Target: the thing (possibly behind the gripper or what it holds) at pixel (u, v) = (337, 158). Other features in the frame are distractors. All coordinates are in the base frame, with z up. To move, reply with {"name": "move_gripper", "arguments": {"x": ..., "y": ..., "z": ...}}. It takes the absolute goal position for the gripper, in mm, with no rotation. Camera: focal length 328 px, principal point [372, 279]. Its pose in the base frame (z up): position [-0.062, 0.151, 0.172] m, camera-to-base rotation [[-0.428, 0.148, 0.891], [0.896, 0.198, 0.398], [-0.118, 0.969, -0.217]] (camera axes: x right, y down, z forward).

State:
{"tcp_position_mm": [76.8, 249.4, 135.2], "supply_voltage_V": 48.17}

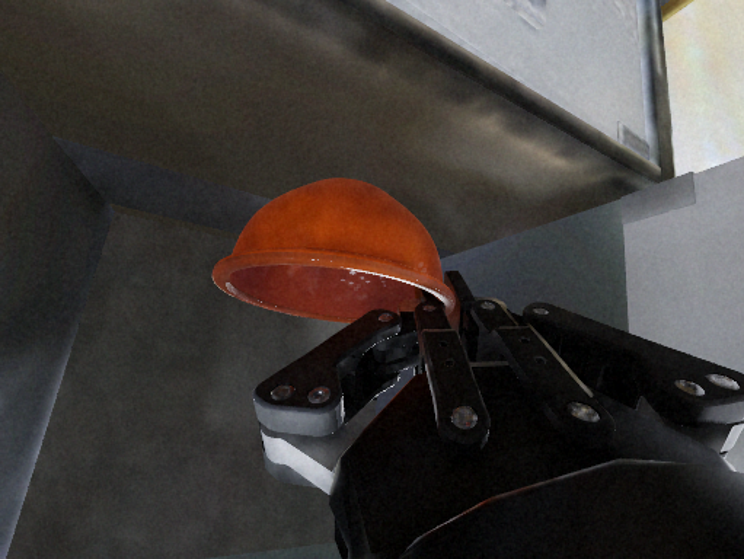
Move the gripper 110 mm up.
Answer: {"name": "move_gripper", "arguments": {"x": 76.8, "y": 249.4, "z": 245.2}}
